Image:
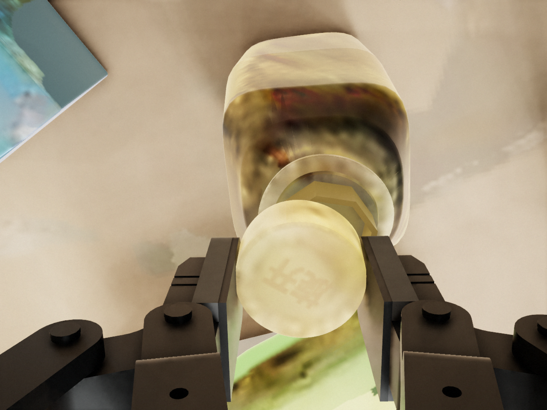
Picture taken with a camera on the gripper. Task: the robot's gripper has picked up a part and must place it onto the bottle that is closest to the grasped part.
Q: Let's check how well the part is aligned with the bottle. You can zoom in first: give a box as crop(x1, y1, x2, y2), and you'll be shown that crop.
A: crop(160, 140, 390, 370)
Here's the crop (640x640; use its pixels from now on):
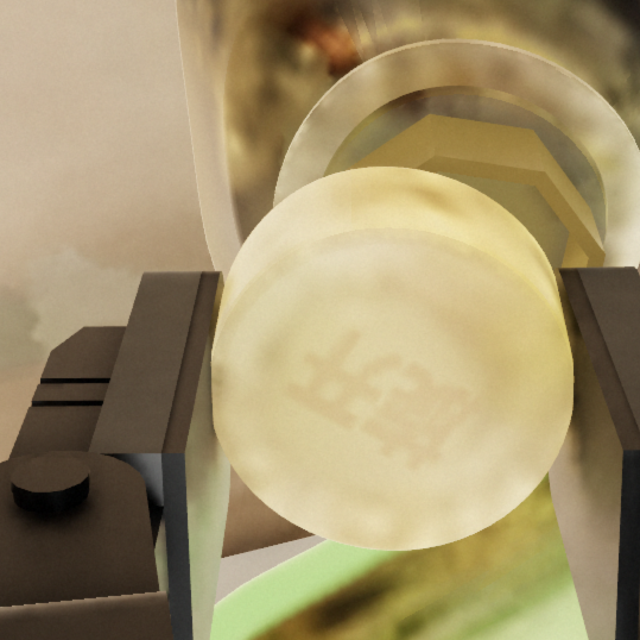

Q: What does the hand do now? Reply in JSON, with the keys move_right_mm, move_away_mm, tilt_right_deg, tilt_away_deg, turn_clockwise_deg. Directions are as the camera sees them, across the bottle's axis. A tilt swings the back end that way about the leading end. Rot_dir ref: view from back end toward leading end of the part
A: {"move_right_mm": 7.0, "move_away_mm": -1.9, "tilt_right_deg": -2, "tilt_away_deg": 4, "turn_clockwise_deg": 0}

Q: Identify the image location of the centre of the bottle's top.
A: (465, 284)

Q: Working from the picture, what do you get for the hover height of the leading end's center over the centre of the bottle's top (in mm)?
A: 2.1

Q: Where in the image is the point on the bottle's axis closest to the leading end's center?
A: (467, 294)

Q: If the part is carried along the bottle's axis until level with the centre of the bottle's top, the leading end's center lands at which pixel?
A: (388, 312)

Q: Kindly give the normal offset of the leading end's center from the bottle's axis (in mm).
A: 7.3
